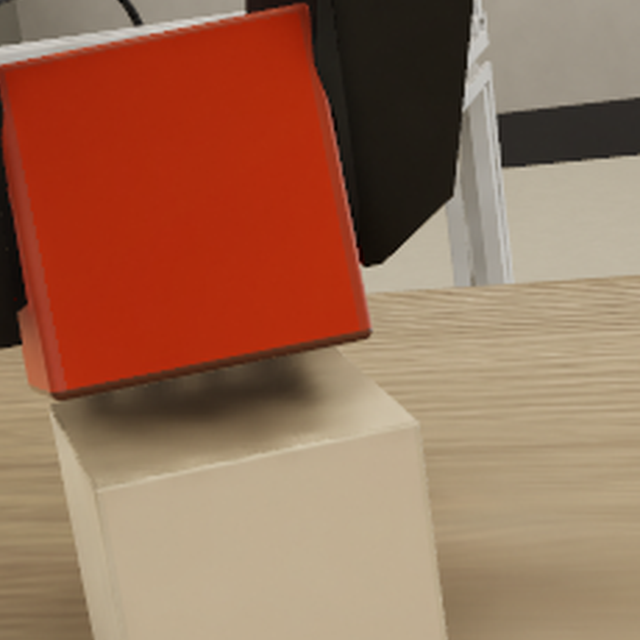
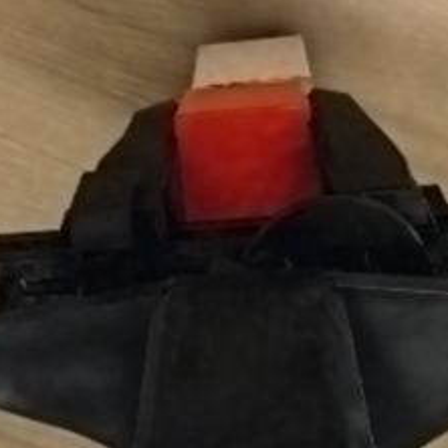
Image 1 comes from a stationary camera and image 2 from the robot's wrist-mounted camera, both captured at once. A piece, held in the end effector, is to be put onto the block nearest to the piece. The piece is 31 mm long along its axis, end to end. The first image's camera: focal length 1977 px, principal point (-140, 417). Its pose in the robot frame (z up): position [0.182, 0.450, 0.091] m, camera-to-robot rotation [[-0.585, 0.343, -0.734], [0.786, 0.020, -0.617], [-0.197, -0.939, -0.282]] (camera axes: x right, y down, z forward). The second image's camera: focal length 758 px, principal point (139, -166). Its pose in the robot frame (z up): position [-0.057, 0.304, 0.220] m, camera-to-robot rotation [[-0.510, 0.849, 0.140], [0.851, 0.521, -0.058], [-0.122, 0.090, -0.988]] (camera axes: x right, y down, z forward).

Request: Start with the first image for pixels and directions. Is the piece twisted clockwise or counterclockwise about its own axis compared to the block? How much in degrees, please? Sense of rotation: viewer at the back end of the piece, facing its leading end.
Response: Clockwise, 1°

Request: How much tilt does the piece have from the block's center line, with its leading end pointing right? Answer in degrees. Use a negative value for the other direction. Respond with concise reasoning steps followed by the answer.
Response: Leading end at (191, 367)
30 mm back along its center line: (131, 61)
If it were straight, that would be at (142, 60)
The difference has a component of 11.7 px left
At about 10.77 px/mm, that's 11.7 / 10.77 = 1.1 mm
Its back end leans asin(1.1 / 30) = 2° that way, so its leading end points right
=> 2

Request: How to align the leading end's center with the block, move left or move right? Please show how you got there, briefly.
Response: Leading end at (191, 367), block at (221, 409)
Gap along the axis ≈ 4.8 mm
Pushed straight on, it lands at (198, 413)
Its miss has a component of 23.1 px left
Scale that way ≈ 10.44 px/mm
Offset = 23.1 / 10.44 = 2.2 mm
=> Right

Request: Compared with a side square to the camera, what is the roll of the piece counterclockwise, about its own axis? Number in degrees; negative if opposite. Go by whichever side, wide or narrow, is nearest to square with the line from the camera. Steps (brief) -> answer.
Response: Across its leading end, its midline runs from (40, 397) to (341, 337)
Square to the camera, that would run from (40, 396) to (345, 337)
So it's rolled about 9° counterclockwise
=> 9

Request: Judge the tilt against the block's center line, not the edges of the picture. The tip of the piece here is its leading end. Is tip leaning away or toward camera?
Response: toward

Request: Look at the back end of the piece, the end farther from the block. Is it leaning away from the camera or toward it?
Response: Away
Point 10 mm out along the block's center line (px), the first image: (205, 311)
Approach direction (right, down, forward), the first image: [0.20, 0.94, 0.28]
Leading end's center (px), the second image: (249, 143)
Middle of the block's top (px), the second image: (258, 134)
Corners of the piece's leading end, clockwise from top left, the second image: (184, 89), (301, 79), (317, 200), (198, 207)
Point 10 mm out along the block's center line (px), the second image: (259, 154)
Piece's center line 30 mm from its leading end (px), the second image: (248, 178)
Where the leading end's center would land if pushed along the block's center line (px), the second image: (249, 134)
